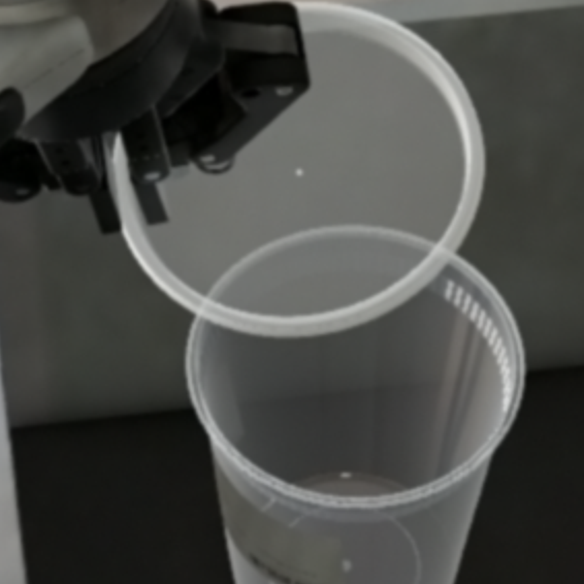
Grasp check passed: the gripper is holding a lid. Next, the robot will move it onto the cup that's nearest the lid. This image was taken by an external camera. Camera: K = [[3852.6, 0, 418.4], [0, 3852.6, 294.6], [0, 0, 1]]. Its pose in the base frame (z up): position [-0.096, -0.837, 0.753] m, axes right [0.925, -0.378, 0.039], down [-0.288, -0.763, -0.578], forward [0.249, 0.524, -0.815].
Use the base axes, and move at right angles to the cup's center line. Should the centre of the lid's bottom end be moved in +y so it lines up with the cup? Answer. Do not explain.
no

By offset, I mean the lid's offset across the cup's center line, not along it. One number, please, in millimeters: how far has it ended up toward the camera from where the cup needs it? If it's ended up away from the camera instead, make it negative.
+4.7 mm

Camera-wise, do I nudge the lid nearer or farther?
farther

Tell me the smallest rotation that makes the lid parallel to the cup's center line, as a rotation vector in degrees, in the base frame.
[-7, 10, 0]

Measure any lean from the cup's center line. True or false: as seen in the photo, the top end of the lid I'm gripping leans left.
True

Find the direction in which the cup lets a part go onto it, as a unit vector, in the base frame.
[0.00, 0.00, -1.00]

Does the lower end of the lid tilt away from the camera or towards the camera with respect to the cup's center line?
away

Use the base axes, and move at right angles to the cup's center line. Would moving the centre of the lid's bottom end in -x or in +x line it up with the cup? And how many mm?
21.0 mm +x

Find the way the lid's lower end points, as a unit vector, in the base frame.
[0.18, 0.13, -0.98]

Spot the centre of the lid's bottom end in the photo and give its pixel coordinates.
(299,172)

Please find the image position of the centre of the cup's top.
(355,361)

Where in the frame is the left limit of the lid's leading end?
(132,174)

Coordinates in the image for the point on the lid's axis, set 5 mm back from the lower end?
(297,165)

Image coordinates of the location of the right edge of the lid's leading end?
(467,169)

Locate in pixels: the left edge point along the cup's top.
(185,355)

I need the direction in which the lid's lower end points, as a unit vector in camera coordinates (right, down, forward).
[0.08, 0.42, 0.91]

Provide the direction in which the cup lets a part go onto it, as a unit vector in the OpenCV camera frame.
[-0.04, 0.58, 0.81]

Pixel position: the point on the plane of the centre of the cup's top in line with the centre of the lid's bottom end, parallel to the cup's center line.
(294,370)

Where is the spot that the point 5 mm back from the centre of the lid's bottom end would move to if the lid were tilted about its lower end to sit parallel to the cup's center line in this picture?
(299,162)
